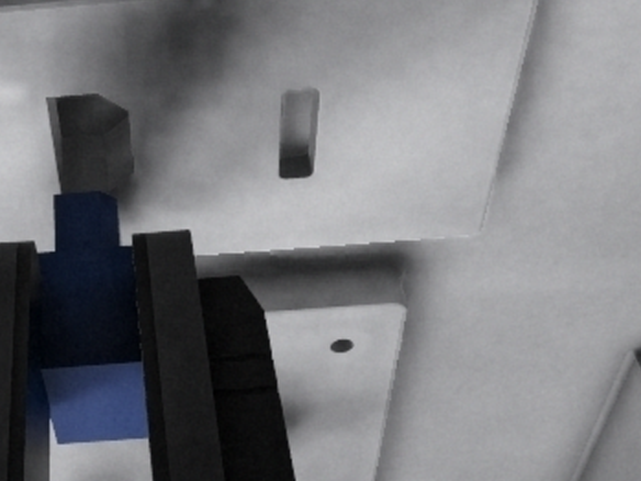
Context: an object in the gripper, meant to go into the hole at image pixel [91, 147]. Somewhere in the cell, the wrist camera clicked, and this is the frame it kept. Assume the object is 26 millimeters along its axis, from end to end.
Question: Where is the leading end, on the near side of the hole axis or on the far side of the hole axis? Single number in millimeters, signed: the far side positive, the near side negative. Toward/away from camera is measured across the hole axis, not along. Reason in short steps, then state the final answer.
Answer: Leading end at (90, 227), hole at (91, 147)
Gap along the axis ≈ 4.9 mm
Pushed straight in, it lands at (89, 199)
Its miss has a component of 52.0 px to the far side
Scale that way ≈ 5.01 px/mm
Offset = 52.0 / 5.01 = 10.4 mm
So: +10.4
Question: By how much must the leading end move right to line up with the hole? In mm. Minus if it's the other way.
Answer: +0.6
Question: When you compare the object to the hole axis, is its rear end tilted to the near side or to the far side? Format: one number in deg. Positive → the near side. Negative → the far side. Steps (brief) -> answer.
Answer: If it were straight, the object would be seen about 50° from end-on
It's seen about 56° from end-on
Its rear end leans 56 - 50 = 6° to the far side, so its leading end points to the near side
So: -6
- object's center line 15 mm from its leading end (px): (94, 326)
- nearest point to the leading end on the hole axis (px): (92, 175)
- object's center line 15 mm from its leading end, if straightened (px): (93, 319)
